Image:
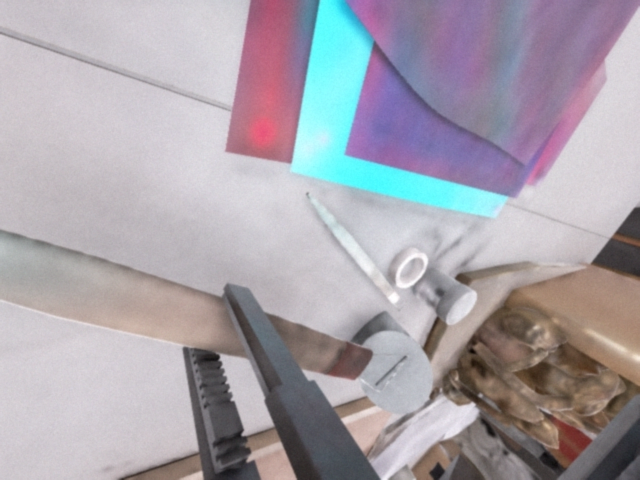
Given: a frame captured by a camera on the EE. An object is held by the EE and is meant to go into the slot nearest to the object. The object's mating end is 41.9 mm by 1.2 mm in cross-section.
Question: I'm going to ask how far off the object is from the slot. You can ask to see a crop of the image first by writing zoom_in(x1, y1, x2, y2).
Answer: zoom_in(220, 120, 580, 480)
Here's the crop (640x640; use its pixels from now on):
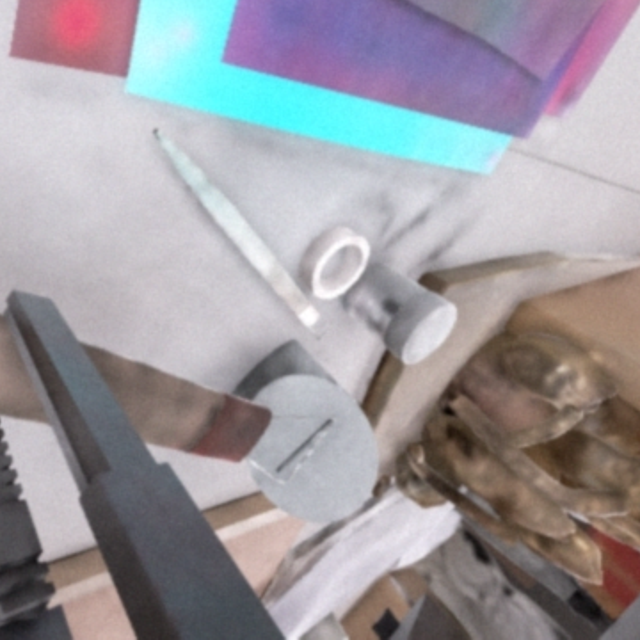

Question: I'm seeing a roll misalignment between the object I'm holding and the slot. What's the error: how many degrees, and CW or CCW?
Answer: 6° CCW

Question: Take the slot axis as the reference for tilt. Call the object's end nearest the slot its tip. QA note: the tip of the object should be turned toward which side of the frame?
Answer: Left

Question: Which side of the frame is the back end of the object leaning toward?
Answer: Left

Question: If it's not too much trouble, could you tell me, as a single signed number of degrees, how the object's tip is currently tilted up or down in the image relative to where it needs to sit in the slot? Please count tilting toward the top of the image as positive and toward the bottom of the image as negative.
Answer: -13°

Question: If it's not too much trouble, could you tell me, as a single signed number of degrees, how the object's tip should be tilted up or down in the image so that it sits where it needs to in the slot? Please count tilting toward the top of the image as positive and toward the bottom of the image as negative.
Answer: +13°
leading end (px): (310, 451)
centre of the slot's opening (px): (306, 444)
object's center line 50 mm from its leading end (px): (248, 433)
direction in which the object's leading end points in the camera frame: [0.70, 0.47, 0.54]
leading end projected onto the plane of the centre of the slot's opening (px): (313, 445)
